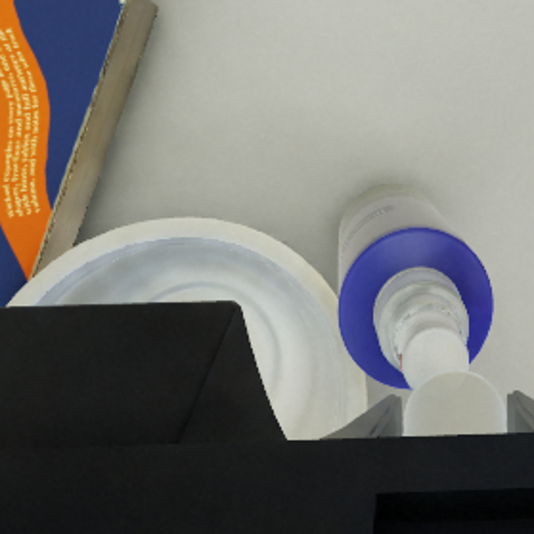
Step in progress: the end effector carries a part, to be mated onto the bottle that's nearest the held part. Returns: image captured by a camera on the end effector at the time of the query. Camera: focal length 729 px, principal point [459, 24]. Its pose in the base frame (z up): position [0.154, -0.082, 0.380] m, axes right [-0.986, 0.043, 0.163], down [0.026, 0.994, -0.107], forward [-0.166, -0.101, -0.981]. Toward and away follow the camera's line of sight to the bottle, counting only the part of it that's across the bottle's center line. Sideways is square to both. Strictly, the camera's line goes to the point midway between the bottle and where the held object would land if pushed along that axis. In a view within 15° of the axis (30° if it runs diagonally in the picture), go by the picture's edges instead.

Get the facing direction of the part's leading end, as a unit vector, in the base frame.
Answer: [-0.15, -0.12, -0.98]
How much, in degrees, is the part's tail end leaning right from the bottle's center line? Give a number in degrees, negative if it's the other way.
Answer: -10
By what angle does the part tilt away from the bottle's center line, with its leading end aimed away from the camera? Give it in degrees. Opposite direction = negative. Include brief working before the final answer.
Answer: Leading end at [455, 419]
10 mm back along its center line: [455, 447]
If it were straight, that would be at [462, 440]
The difference has a component of 3.2 px away from the camera
At about 5.04 px/mm, that's 3.2 / 5.04 = 0.6 mm
Its tail end leans asin(0.6 / 10) = 3° that way, so its leading end points toward the camera
Final answer: -3
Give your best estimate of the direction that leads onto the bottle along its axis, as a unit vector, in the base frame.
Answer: [0.00, 0.00, -1.00]
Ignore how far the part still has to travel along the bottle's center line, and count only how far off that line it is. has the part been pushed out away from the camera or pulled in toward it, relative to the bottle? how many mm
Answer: pushed out away from the camera, 2.1 mm
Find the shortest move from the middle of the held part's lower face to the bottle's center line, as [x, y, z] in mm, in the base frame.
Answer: [0.2, -2.1, 0.0]
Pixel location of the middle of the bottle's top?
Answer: [436, 363]
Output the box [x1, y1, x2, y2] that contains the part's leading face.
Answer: [403, 368, 506, 470]
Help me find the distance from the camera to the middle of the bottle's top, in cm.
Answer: 20.5 cm
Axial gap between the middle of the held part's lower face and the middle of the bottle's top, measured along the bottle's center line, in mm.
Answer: 28.9 mm
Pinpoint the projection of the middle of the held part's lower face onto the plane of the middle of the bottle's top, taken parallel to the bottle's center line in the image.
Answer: [437, 371]
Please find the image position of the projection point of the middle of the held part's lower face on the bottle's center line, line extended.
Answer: [453, 409]
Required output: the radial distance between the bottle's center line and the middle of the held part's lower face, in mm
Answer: 2.1 mm
